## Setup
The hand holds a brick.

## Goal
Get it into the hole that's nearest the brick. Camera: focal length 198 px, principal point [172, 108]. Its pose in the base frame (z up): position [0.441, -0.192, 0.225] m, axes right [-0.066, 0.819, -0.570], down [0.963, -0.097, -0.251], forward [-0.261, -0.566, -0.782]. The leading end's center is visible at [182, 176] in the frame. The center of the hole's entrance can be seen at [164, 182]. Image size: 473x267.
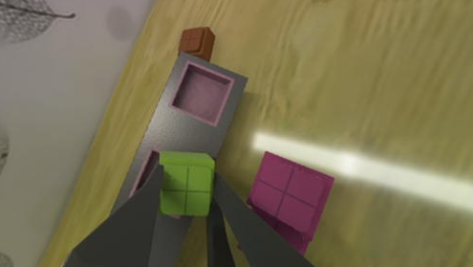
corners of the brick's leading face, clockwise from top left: [160, 150], [207, 153], [204, 201], [156, 198]
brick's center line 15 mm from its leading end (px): [184, 184]
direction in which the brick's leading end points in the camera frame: [-0.05, 0.01, 1.00]
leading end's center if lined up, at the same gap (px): [163, 186]
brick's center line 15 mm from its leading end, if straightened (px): [183, 182]
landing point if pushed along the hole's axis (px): [181, 172]

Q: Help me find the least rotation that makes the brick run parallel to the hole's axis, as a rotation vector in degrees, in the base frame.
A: [3, -5, 3]

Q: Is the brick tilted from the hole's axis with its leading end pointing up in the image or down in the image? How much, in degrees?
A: 6° up

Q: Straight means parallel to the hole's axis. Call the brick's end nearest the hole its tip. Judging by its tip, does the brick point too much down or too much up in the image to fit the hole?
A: up

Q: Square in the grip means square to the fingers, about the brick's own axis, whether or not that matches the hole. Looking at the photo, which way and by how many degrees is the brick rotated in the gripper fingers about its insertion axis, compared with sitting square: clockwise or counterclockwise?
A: counterclockwise, 9°

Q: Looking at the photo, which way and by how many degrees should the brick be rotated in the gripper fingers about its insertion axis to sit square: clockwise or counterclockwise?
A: clockwise, 9°

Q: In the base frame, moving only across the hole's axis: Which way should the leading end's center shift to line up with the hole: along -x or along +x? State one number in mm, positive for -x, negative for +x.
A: -8

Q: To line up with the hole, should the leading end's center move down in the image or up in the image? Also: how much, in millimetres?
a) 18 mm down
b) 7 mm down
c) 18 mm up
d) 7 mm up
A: b

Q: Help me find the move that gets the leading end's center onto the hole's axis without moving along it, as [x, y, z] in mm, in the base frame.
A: [7.7, -10.4, 5.9]

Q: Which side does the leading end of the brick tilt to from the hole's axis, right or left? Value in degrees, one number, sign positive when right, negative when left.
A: -3

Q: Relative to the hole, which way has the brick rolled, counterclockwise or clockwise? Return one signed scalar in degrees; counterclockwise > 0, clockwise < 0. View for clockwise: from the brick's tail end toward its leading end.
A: 19

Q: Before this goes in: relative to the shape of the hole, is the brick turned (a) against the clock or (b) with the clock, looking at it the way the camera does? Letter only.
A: a
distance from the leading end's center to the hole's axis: 14 mm
